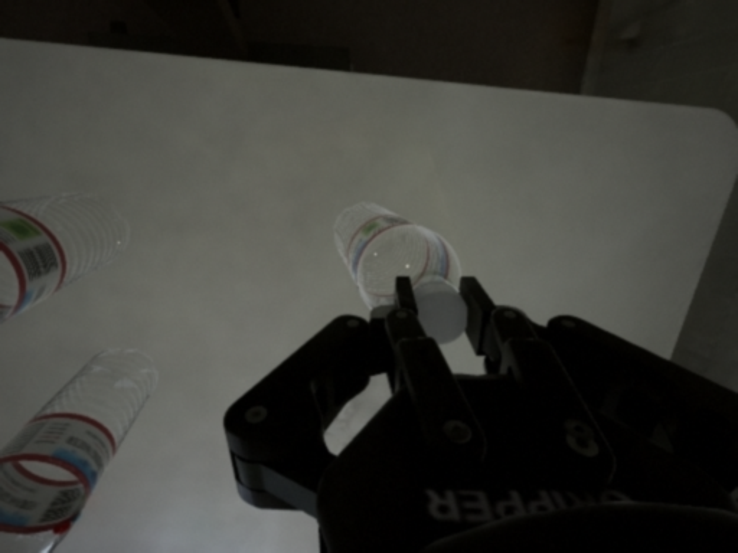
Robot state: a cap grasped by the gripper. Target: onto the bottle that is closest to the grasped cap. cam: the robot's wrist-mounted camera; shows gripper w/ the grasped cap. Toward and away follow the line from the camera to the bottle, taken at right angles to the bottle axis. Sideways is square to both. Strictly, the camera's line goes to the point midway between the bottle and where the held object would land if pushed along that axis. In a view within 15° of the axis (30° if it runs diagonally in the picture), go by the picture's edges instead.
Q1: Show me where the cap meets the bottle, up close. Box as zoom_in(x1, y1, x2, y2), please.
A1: zoom_in(350, 250, 500, 400)
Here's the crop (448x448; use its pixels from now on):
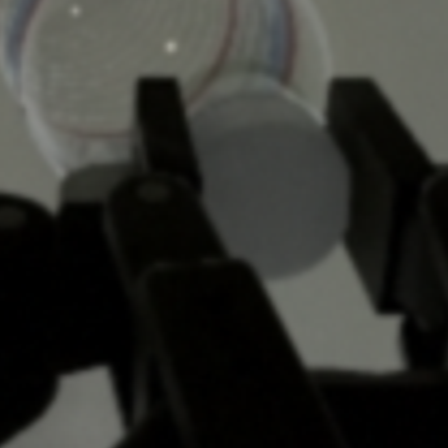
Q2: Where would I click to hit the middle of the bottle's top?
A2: (237, 138)
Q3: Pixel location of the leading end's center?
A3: (249, 170)
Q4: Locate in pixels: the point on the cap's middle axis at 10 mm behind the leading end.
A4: (260, 194)
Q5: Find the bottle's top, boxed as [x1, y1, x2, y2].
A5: [158, 60, 314, 213]
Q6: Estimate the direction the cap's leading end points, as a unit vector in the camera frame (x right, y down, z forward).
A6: [0.01, -0.29, 0.96]
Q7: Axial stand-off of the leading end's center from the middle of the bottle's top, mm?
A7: 11.9 mm
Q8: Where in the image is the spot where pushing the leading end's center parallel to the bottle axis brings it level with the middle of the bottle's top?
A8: (222, 143)
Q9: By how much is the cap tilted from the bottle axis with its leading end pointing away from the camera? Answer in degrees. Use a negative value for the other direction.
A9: 11
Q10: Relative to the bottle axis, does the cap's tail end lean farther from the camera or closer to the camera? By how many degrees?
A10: 11° closer
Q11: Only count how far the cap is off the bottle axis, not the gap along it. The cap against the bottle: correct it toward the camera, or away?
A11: away
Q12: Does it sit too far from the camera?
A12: No.
